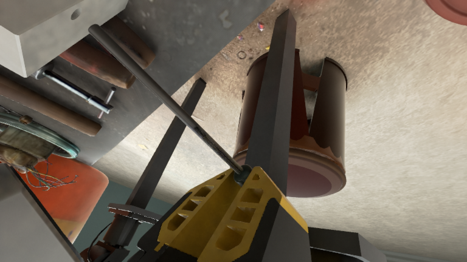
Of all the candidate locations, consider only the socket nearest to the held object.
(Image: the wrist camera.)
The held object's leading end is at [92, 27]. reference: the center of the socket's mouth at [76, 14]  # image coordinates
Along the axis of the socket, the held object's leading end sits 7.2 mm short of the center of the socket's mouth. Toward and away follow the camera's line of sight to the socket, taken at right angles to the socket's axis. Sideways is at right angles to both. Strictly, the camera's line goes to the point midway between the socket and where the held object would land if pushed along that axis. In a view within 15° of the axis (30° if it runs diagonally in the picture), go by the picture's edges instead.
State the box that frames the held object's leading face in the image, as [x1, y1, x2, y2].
[86, 23, 97, 31]
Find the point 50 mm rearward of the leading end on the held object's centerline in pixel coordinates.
[179, 114]
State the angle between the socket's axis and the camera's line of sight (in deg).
73°
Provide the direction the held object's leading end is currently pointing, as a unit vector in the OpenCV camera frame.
[-0.59, -0.69, -0.42]
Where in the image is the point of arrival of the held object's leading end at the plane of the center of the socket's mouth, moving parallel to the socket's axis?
[72, 11]
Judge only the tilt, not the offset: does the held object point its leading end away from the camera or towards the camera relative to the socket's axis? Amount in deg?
away, 6°
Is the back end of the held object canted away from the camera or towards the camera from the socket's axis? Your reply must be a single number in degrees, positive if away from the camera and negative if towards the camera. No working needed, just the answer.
-6
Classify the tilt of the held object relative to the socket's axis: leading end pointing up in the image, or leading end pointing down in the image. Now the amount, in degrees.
up, 8°
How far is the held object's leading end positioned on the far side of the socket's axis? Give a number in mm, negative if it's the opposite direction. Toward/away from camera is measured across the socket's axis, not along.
-4.0
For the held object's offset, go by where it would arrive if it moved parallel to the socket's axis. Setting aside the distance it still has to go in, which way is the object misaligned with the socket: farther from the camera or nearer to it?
Nearer
